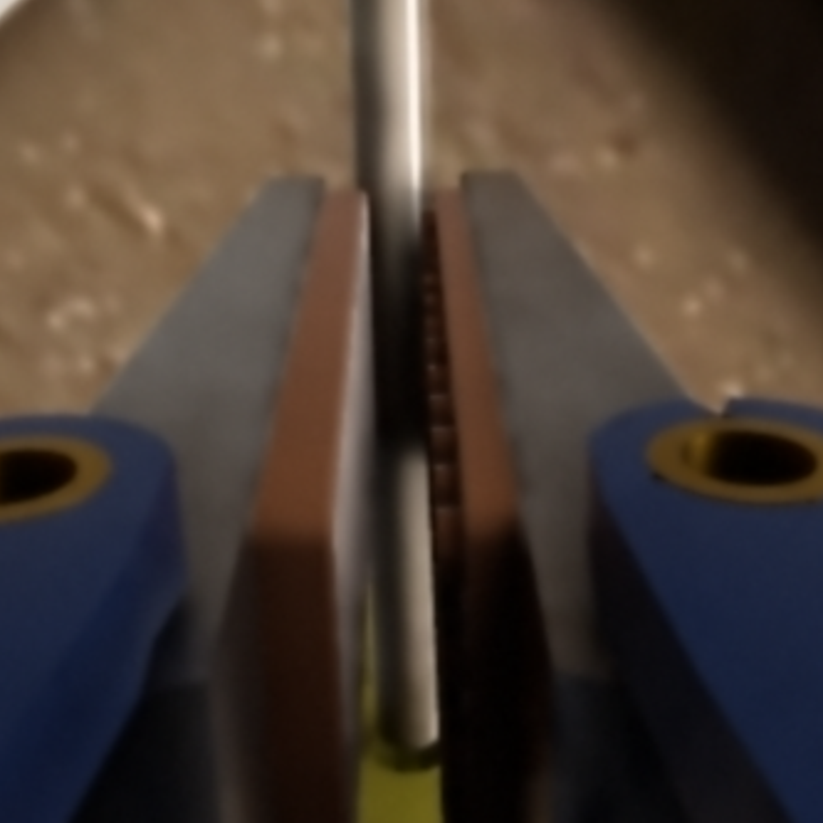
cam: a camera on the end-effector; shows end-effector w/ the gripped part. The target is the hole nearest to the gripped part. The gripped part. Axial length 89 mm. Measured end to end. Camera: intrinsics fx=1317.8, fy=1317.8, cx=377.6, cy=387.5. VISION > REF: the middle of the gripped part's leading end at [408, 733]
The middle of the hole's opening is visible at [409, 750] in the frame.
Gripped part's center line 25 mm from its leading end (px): [401, 469]
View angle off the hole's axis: 59°
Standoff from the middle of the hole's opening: 1.8 mm
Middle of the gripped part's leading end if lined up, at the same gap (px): [409, 732]
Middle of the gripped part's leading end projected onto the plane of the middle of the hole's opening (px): [409, 751]

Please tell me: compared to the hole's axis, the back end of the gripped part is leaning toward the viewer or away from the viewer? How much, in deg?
3° toward

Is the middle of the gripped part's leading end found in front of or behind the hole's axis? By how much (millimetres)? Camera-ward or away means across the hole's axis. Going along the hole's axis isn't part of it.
0.1 mm in front
